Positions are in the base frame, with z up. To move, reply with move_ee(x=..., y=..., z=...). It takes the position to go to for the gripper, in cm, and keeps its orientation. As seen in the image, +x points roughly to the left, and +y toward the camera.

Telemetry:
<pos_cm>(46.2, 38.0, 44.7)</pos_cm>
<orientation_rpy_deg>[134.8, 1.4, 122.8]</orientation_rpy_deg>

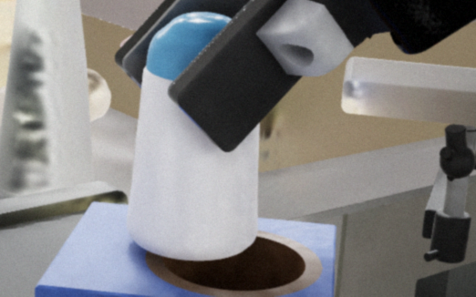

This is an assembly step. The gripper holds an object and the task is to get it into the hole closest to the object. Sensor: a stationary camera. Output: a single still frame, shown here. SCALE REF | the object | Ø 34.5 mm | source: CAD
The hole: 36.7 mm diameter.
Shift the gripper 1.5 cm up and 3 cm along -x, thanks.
move_ee(x=43.2, y=38.0, z=46.2)

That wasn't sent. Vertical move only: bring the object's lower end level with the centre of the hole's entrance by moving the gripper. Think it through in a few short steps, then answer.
Now at (46.2, 38.0, 44.7)
Move by (0.0, 0.0, -0.2)
x: 46.2 + 0.0 = 46.2
y: 38.0 + 0.0 = 38.0
z: 44.7 - 0.2 = 44.5
=> move_ee(x=46.2, y=38.0, z=44.5)
